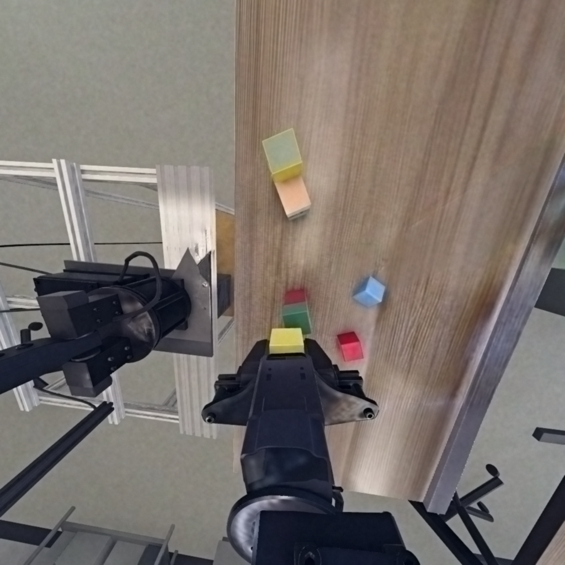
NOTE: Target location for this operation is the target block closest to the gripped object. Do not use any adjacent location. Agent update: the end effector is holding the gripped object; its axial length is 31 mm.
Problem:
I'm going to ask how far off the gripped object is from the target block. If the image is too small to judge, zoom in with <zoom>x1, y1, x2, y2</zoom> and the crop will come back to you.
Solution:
<zoom>230, 270, 330, 370</zoom>
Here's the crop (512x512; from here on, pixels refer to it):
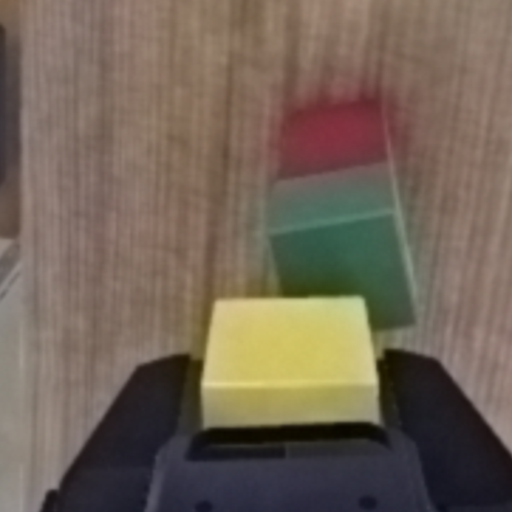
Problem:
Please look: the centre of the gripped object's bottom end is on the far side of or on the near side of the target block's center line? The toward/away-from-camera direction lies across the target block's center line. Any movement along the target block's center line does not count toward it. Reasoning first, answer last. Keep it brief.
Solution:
Leading end at [291, 364], target block at [342, 280]
Gap along the axis ≈ 23.9 mm
Pushed straight on, it lands at [297, 304]
Its miss has a component of 27.5 px to the far side
Scale that way ≈ 4.11 px/mm
Offset = 27.5 / 4.11 = 6.7 mm
Answer: far side
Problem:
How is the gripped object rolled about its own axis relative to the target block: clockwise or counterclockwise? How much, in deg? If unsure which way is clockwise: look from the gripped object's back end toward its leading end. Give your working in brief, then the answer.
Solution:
Across its leading end, its midline runs from [217, 365] to [364, 362]
Matched to the target block, that would run from [219, 378] to [363, 350]
So it's rolled about 11° clockwise
Answer: 11 degrees clockwise
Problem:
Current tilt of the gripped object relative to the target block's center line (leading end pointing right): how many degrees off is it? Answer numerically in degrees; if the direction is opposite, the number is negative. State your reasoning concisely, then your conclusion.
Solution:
Leading end at [291, 364]
10 mm back along its center line: [291, 392]
If it were straight, that would be at [287, 394]
The difference has a component of 3.4 px right
At about 5.39 px/mm, that's 3.4 / 5.39 = 0.6 mm
Its back end leans asin(0.6 / 10) = 3° that way, so its leading end points left
Answer: -3
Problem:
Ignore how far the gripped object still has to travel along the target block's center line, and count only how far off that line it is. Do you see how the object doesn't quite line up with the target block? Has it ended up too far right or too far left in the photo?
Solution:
It's ended up too far left.
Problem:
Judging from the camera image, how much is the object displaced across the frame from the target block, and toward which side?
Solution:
9.5 mm toward the left
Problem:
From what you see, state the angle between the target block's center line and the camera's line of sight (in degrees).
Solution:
27
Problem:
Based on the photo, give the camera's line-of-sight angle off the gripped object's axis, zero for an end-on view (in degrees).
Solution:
30
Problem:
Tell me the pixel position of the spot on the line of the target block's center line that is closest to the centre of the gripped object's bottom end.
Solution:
[341, 338]
